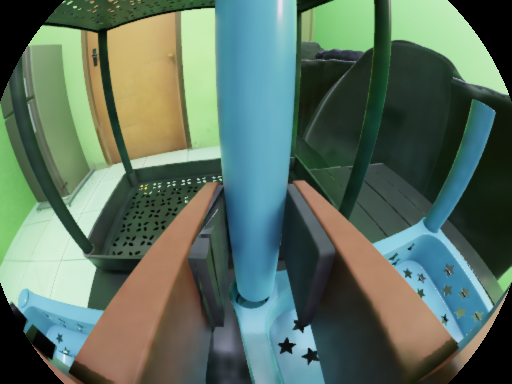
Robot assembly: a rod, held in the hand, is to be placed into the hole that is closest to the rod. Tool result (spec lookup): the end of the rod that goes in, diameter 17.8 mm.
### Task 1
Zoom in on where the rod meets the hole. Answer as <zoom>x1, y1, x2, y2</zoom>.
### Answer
<zoom>180, 180, 370, 370</zoom>
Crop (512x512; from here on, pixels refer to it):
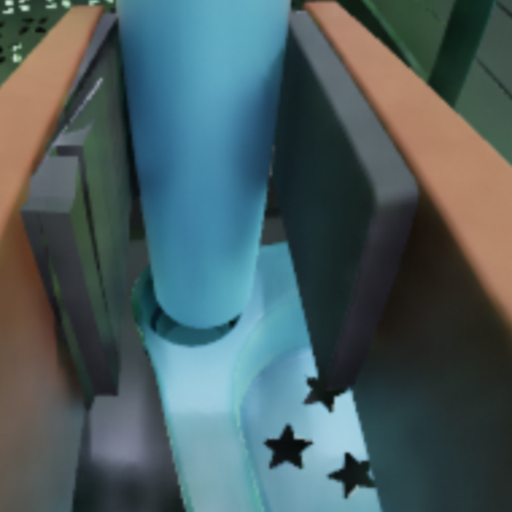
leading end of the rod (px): (203, 290)
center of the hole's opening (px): (191, 299)
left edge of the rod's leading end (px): (155, 290)
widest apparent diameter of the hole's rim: 102 px
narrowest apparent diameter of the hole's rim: 89 px
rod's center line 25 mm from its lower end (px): (203, 203)
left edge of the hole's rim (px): (140, 298)
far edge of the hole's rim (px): (191, 255)
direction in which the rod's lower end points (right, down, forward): [0.00, 0.88, 0.48]
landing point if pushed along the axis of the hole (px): (203, 297)
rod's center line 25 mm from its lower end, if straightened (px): (204, 222)

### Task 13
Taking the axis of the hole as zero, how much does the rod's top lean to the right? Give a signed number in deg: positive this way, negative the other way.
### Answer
0

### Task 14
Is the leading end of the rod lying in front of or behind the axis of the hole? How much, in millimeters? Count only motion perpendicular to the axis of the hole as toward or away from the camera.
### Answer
0 mm

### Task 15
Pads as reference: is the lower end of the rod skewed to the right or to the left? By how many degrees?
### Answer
0 degrees

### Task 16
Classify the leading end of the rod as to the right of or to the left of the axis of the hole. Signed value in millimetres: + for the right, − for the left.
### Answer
+2

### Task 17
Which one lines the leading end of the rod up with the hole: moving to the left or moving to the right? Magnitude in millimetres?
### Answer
2 mm left

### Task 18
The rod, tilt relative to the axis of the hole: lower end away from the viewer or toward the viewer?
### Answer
toward

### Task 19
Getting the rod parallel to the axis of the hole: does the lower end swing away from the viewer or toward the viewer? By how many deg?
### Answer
8 degrees away
